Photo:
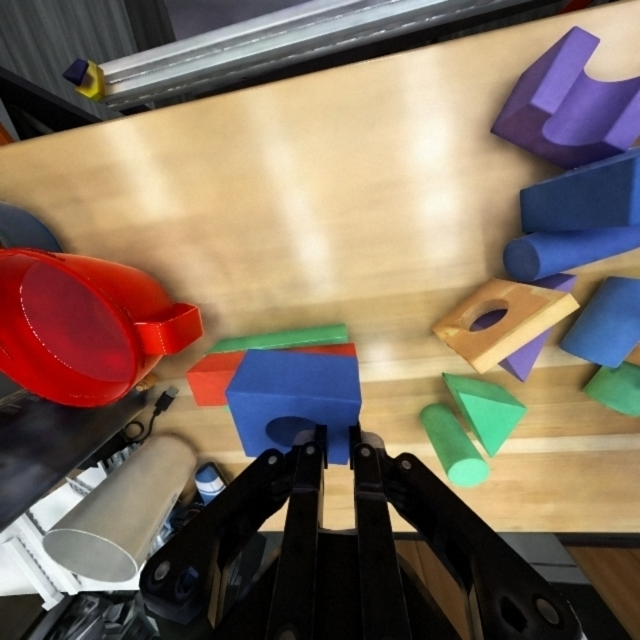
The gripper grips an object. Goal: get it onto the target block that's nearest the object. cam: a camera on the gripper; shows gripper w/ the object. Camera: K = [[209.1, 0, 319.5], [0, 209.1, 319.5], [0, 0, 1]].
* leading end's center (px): (302, 387)
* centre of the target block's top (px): (271, 387)
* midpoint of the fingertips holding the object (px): (337, 408)
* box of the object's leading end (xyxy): [247, 347, 357, 418]
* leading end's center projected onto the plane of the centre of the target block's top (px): (304, 378)
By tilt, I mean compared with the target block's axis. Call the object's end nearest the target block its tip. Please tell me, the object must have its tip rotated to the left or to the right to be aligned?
To the right.
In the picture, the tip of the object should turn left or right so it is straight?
right
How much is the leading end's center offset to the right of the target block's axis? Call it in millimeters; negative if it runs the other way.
23.8
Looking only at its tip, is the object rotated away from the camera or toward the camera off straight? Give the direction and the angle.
Toward the camera, 13°
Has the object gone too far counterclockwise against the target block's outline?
No
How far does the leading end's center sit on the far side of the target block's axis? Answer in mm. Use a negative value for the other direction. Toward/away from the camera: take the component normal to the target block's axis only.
-19.0
